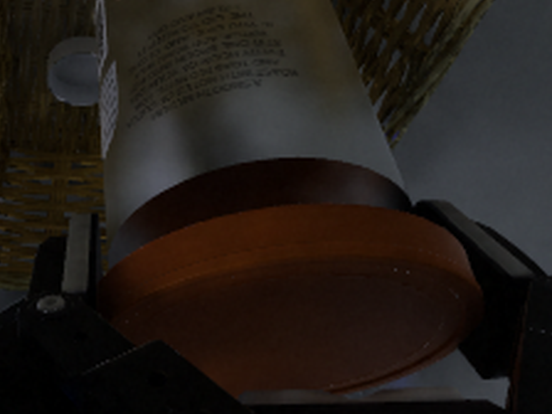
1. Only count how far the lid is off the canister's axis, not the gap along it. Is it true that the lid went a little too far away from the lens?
No

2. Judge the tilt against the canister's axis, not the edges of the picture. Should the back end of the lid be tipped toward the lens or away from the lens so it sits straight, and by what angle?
Toward the lens, 3°

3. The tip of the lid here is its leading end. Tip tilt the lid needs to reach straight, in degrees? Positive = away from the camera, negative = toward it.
+3°

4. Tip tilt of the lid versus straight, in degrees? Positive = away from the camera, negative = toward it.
-3°
